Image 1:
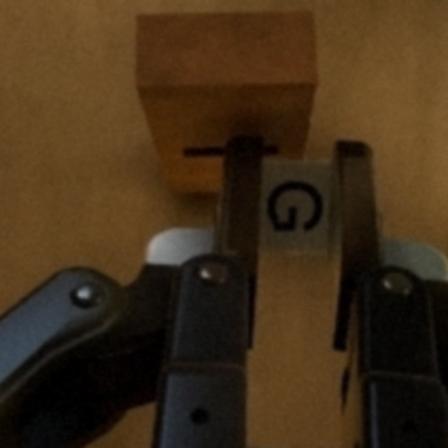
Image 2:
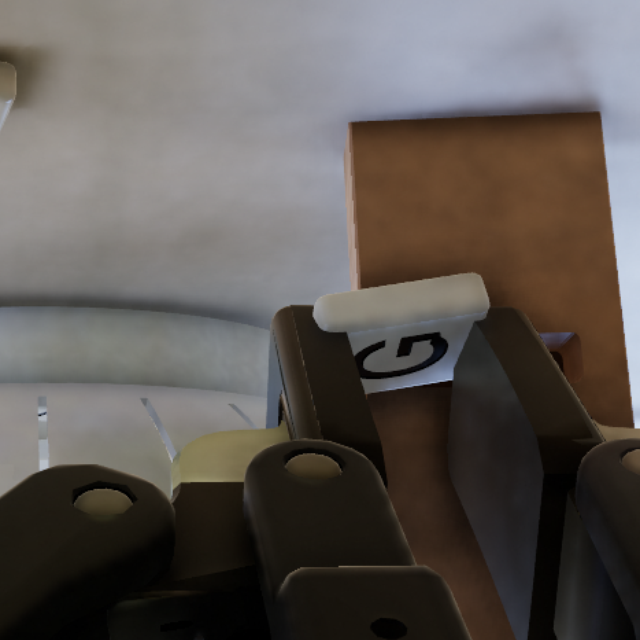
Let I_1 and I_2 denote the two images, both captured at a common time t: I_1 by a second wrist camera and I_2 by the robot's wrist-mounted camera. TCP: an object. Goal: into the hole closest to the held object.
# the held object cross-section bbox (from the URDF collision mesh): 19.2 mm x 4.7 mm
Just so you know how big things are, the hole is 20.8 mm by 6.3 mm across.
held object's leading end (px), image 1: (297, 160)
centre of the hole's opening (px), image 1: (230, 151)
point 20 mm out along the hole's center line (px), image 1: (232, 244)
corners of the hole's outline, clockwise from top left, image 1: (180, 148), (279, 145), (279, 154), (182, 157)
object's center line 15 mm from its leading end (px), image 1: (295, 232)
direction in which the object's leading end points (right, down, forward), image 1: [0.03, -0.99, 0.10]
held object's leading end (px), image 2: (383, 375)
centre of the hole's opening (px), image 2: (496, 360)
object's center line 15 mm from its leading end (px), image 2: (399, 317)
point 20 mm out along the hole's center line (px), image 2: (523, 324)
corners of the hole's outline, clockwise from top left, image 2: (409, 337), (579, 331), (584, 383), (412, 388)
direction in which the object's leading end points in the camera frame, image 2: [0.01, 0.52, 0.85]
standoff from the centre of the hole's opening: 3.0 mm
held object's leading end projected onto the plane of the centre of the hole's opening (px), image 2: (382, 380)
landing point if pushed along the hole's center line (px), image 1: (296, 146)
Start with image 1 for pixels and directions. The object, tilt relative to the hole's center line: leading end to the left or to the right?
right
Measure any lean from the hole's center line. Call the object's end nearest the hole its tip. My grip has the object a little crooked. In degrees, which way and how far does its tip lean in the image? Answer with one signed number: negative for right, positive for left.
-4°
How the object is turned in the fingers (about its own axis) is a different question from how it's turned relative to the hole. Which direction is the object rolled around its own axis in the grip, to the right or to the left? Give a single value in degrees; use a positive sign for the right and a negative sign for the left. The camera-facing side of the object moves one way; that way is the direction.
-9
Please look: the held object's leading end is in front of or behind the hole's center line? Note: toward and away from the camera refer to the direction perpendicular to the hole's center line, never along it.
in front
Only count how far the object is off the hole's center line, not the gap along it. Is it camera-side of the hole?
Yes.
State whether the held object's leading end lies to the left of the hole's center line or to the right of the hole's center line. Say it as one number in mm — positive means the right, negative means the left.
+14.1
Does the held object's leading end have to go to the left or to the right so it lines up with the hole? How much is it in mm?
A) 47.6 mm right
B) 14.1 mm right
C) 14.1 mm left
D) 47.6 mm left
C
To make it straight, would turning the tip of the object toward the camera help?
No
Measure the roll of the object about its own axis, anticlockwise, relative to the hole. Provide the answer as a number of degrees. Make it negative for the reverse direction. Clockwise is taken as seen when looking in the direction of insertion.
+9
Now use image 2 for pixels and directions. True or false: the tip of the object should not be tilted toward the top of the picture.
False
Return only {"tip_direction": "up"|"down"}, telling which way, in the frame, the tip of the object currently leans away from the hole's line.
{"tip_direction": "down"}
